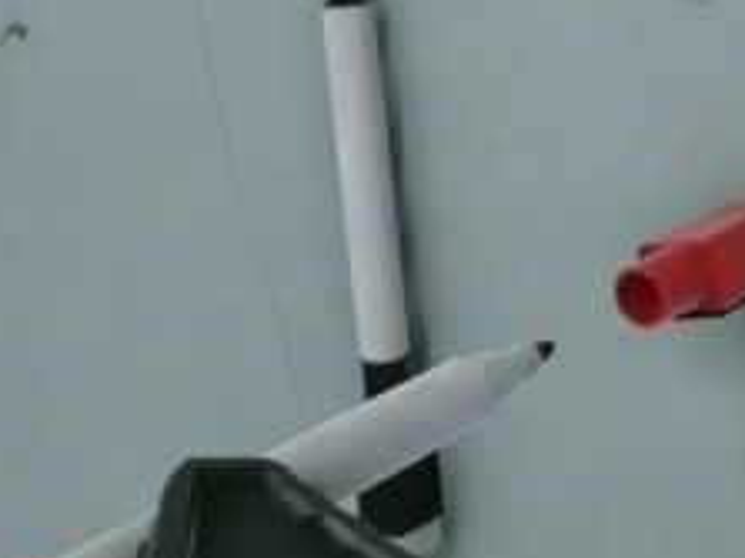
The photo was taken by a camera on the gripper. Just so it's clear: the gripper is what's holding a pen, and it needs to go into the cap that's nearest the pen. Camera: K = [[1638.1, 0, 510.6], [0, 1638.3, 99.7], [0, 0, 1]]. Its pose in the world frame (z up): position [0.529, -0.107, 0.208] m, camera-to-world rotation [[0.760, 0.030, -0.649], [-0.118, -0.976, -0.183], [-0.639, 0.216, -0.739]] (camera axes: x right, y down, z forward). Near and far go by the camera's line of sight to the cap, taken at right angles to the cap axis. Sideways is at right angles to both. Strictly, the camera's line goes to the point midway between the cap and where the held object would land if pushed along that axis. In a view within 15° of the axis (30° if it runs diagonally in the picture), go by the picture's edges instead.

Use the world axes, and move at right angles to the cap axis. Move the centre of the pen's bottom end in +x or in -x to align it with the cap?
+x
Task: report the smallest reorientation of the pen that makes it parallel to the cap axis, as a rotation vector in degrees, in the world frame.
[0, -1, 0]
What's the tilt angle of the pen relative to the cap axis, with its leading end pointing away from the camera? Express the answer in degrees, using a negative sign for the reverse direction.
1
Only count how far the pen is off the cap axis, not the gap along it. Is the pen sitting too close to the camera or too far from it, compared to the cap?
Too far
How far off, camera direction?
9.8 mm too far from the camera.
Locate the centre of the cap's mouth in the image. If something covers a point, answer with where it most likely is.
(639, 298)
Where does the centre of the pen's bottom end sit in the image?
(551, 345)
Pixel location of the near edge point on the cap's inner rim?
(657, 288)
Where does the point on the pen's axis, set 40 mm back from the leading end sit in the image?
(350, 453)
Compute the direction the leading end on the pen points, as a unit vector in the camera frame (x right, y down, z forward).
[0.63, -0.22, 0.75]
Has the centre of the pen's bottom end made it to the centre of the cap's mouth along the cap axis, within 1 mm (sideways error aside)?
No
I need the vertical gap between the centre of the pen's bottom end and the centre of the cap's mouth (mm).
9.9 mm
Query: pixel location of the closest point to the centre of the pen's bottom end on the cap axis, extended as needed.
(596, 320)
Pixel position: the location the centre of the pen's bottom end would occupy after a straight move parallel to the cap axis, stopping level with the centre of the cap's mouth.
(594, 323)
